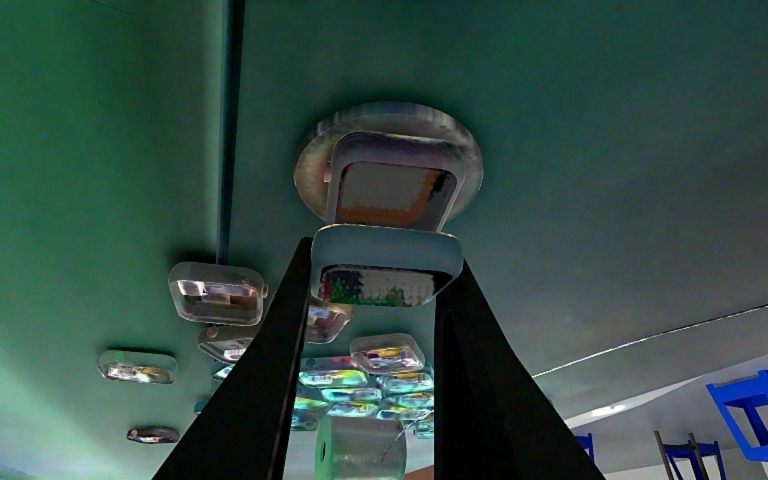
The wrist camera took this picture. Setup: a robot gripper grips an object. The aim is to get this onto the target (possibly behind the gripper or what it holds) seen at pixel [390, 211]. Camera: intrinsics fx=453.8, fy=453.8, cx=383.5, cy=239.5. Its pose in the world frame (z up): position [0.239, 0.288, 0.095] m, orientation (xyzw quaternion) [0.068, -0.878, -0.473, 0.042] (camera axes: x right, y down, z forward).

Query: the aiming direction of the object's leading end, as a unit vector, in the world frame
[0.00, -0.21, -0.98]

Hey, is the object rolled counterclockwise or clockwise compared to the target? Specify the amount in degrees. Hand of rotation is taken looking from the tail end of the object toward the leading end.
1° clockwise

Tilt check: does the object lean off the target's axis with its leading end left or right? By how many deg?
2° right

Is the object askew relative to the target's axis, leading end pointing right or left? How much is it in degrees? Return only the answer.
2° right

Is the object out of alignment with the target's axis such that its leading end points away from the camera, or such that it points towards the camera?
Towards

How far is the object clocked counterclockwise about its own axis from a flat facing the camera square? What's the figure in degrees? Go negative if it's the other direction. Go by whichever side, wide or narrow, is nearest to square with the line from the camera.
-9

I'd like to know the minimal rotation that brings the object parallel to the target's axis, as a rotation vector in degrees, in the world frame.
[12, 0, 0]

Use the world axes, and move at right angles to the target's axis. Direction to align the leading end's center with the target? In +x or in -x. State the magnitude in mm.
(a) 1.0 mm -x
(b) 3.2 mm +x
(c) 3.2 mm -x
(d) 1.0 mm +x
c
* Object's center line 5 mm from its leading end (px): [379, 274]
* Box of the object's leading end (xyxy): [310, 219, 471, 282]
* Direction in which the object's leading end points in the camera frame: [0.02, -0.93, 0.36]

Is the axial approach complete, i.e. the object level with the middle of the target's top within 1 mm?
No
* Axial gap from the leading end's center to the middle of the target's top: 15.3 mm
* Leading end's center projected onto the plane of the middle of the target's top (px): [379, 211]
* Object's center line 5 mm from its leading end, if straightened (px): [380, 273]
